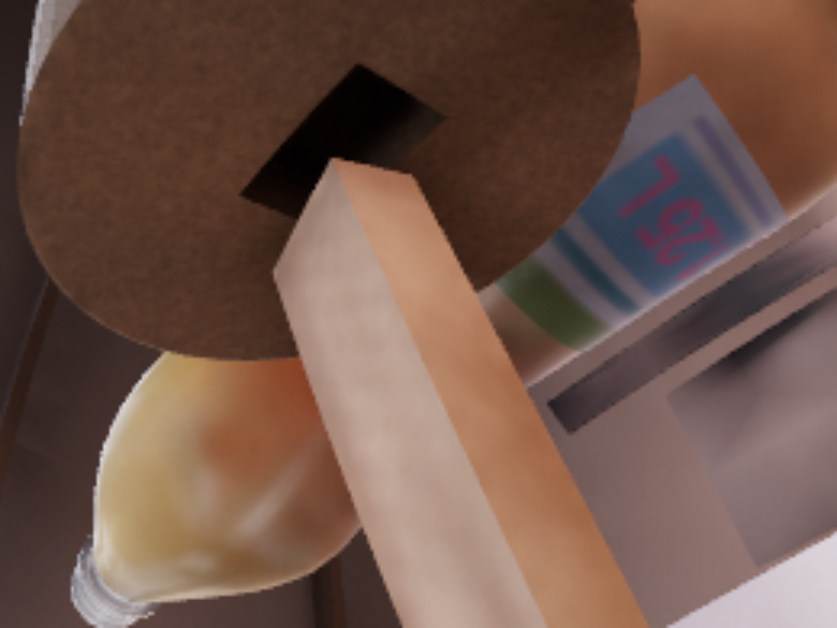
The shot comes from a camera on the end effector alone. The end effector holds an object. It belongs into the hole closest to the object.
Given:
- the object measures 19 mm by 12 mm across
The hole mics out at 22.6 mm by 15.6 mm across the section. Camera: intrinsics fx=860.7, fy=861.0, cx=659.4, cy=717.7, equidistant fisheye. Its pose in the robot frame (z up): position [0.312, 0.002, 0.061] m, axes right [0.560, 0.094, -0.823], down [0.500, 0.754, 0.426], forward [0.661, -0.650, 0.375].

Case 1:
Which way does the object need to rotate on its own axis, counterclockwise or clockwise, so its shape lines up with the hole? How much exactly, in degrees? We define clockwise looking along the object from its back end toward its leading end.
14 degrees clockwise

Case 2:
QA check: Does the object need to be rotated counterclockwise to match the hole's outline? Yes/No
No

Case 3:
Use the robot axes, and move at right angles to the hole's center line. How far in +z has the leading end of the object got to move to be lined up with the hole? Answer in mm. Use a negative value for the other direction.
-7.6

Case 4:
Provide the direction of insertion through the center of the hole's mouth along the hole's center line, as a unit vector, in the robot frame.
[-0.57, -0.82, 0.00]

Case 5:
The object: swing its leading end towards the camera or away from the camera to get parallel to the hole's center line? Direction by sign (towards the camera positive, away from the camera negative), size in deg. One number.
2

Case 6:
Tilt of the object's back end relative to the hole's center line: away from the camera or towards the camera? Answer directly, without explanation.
Towards

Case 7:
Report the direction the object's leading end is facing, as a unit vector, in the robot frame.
[-0.57, -0.82, 0.06]

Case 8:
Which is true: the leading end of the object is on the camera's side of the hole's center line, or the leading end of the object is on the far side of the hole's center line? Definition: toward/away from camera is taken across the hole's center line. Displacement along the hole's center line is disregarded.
Far side

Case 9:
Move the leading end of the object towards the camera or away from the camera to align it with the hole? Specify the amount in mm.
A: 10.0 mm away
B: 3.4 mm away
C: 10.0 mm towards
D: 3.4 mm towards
C

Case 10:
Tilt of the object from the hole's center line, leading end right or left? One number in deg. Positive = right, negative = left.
-3

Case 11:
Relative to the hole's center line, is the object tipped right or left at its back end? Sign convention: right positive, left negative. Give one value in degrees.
3
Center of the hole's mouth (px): (341, 153)
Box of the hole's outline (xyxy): [238, 62, 447, 233]
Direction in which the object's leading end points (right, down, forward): [-0.44, -0.88, 0.18]
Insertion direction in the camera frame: [-0.40, -0.90, 0.15]
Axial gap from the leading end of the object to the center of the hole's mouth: 1.9 mm
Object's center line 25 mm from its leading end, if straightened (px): (386, 357)
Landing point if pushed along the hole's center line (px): (337, 214)
